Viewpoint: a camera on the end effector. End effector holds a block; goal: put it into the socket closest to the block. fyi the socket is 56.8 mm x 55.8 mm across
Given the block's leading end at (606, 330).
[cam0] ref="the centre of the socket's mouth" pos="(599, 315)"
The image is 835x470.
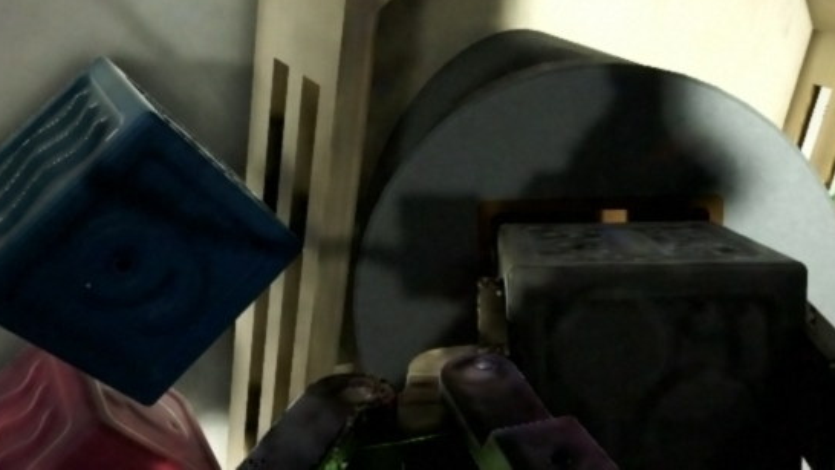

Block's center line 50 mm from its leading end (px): (652, 407)
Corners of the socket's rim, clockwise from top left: (490, 213), (709, 207), (705, 414), (497, 416)
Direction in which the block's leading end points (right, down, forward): [0.01, -0.11, 0.99]
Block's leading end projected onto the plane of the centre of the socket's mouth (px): (600, 313)
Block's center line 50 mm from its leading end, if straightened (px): (640, 430)
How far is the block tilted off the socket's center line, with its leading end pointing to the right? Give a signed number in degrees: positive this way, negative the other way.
-4
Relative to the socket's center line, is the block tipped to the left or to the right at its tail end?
Right
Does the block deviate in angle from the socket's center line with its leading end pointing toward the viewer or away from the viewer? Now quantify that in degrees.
Away, 4 degrees
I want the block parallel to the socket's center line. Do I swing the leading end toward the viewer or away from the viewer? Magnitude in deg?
Toward, 4 degrees
